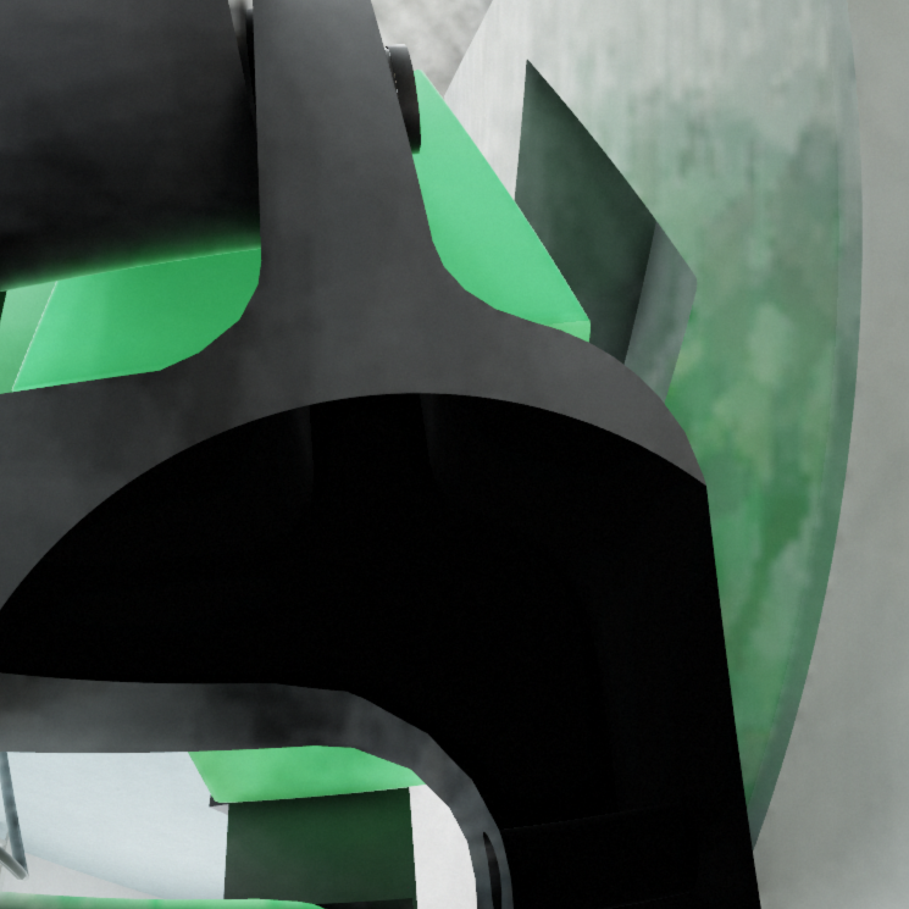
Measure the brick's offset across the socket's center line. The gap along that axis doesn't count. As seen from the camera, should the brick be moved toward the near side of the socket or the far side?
far

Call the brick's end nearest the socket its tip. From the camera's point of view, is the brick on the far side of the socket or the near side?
The near side

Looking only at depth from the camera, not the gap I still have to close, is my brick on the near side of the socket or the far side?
It's on the near side.

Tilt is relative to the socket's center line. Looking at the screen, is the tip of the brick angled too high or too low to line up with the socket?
Too high

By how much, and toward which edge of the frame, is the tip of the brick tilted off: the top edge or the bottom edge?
8° toward the top edge

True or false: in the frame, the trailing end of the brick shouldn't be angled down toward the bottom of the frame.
True

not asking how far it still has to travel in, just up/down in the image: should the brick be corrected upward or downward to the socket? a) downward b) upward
b

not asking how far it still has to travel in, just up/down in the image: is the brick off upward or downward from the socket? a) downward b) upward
a

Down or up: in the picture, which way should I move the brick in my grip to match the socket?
up
